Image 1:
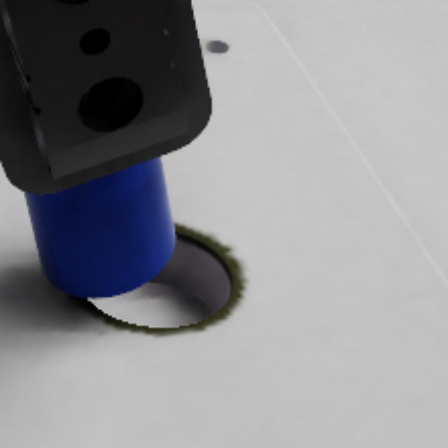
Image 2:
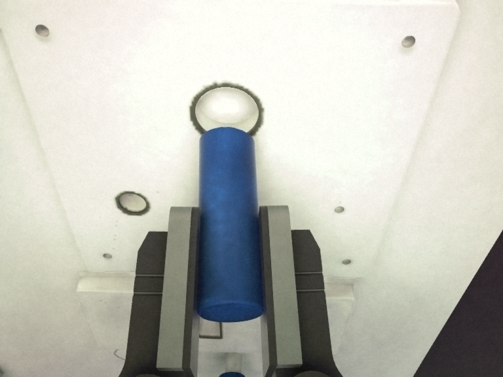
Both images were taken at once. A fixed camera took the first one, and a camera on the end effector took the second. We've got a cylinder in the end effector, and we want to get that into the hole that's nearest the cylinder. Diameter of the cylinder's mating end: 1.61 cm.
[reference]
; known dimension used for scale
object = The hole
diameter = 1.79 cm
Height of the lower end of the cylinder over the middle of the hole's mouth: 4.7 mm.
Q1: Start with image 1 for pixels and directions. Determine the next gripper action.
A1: Swing the cylinder's rear end 12 deg to the right and 8 deg further from the camera, pivoting on its leading end. Move the cylinder 5.4 mm to the right and 2.4 mm further from the camera. Then slide it straight in.
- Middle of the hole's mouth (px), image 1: x=154, y=275
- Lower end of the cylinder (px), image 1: x=108, y=251
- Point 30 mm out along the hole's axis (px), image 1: x=176, y=58
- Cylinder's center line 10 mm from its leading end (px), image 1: x=95, y=188
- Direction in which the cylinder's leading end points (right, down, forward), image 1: [0.17, 0.77, 0.61]
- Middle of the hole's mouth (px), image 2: x=226, y=114
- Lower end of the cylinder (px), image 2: x=227, y=142
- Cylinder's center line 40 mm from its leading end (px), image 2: x=229, y=276
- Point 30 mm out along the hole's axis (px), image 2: x=220, y=190
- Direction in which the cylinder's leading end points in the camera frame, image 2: [-0.04, -0.86, 0.52]
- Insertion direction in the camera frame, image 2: [0.01, -0.70, 0.71]
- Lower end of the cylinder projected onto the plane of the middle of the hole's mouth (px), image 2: x=227, y=131
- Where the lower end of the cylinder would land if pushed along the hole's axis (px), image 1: x=106, y=283

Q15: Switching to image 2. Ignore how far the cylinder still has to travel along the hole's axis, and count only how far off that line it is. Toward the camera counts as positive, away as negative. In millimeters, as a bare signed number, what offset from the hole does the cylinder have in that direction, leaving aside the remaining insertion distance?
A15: -5.9

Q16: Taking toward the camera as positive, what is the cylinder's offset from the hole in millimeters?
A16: -5.9 mm

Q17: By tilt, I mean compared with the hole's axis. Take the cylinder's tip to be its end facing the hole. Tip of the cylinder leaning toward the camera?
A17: Yes

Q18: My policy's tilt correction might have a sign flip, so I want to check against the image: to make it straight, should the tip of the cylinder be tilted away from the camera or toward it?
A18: The tip should be tilted away from the camera.
